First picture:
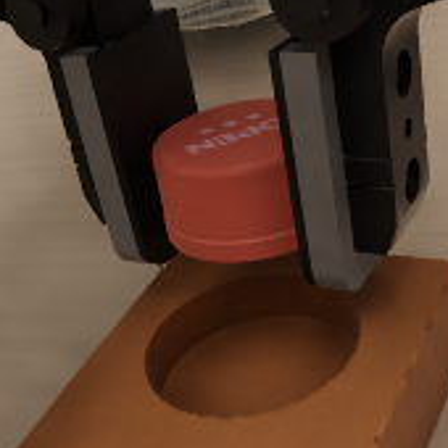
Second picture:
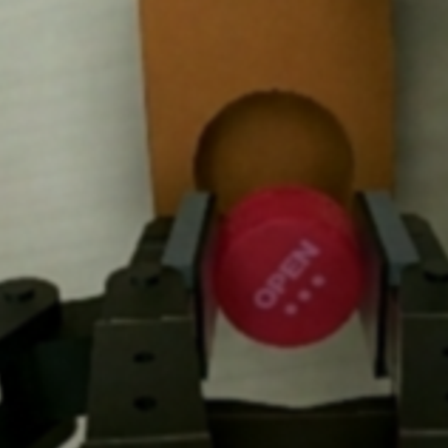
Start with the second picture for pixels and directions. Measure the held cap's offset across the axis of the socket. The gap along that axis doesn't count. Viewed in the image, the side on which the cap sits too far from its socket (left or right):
Right
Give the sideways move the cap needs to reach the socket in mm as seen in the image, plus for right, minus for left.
-1.7 mm
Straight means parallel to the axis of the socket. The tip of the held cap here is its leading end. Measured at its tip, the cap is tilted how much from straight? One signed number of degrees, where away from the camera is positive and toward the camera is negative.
-4°
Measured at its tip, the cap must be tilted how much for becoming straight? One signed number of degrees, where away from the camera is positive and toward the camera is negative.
+4°
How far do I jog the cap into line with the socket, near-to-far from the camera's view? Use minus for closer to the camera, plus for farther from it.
-13.3 mm
